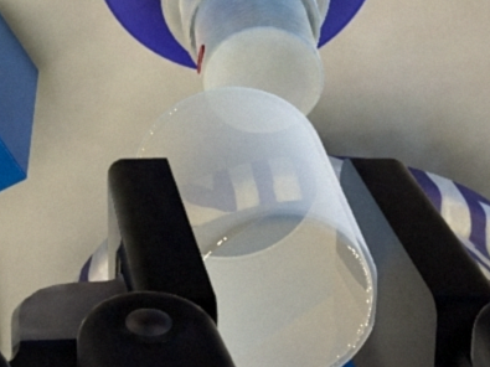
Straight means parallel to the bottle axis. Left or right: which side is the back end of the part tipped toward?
Right

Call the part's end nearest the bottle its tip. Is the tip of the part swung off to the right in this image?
No.

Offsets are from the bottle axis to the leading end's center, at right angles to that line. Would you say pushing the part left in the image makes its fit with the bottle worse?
Yes

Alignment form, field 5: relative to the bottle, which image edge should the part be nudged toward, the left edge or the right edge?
Right edge

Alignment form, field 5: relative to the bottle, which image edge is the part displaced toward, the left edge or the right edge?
Left edge

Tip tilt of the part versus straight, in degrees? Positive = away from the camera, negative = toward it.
+5°
